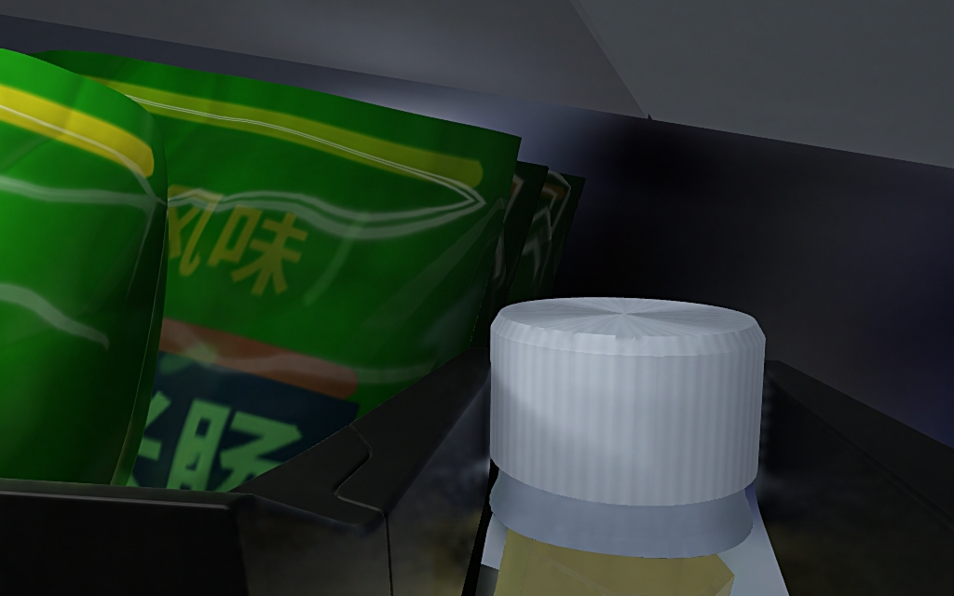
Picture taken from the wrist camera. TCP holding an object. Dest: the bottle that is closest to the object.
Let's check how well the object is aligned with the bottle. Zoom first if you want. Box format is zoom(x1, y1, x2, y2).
zoom(450, 196, 850, 596)
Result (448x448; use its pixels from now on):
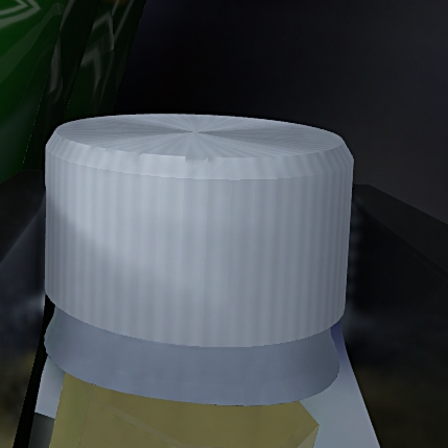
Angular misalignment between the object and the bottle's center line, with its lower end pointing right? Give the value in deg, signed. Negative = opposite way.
10.6
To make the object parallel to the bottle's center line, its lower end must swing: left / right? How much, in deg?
left, 10.6°
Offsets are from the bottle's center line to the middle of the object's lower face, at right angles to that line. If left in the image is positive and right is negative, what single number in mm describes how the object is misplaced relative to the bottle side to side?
+1.7 mm
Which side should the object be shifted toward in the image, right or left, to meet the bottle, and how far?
Right, 1.7 mm
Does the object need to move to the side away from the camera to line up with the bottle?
No
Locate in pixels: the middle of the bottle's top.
(190, 386)
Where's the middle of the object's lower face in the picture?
(187, 336)
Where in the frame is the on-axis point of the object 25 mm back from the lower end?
(194, 143)
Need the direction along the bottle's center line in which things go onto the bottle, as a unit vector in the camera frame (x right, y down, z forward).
[-0.19, 0.97, 0.17]
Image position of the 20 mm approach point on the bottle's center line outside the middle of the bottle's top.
(226, 236)
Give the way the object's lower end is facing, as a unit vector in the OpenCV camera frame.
[-0.01, 0.99, 0.13]
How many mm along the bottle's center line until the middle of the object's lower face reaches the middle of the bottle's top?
5.4 mm
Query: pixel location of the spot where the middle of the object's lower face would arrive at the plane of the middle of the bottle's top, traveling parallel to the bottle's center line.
(178, 374)
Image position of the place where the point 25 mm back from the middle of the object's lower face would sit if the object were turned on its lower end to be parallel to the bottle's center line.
(232, 148)
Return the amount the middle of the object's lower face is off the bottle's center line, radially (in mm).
2.9 mm
